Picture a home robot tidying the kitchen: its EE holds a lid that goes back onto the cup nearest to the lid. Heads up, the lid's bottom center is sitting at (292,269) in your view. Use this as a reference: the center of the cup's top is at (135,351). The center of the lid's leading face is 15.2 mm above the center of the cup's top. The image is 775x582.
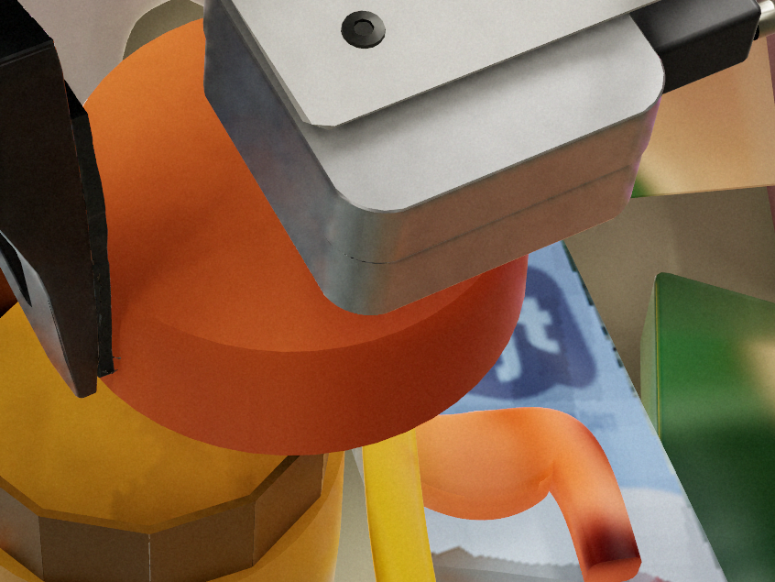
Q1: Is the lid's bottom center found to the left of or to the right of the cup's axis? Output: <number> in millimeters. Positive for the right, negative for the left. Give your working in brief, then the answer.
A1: Bottom at (292,269), cup at (135,351)
Gap along the axis ≈ 15.2 mm
Pushed straight on, it lands at (290,323)
Its miss has a component of 154.4 px to the right
Scale that way ≈ 6.51 px/mm
Offset = 154.4 / 6.51 = 23.7 mm
Final answer: 23.7
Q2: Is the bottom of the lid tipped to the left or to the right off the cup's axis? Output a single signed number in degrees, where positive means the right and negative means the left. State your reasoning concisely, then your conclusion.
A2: Bottom at (292,269)
10 mm back along its center line: (292,227)
If it were straight, that would be at (294,232)
The difference has a component of 2.0 px to the left
At about 6.76 px/mm, that's 2.0 / 6.76 = 0.3 mm
Its back end leans asin(0.3 / 10) = 2° that way, so its bottom points to the right
Final answer: 2
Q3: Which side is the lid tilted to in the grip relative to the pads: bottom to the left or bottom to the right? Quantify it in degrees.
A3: 0°
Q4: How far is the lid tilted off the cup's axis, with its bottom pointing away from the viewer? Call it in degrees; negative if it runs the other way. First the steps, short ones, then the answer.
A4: If it were straight, the lid would be seen about 34° from end-on
It's seen about 39° from end-on
Its back end leans 39 - 34 = 5° away from the viewer, so its bottom points toward the viewer
Final answer: -5
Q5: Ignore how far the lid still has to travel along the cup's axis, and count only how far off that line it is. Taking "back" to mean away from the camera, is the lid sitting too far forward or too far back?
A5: too far back
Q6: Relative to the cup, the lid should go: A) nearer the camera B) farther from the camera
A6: A
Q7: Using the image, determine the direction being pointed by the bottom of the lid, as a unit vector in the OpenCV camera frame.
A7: [-0.04, 0.62, 0.78]
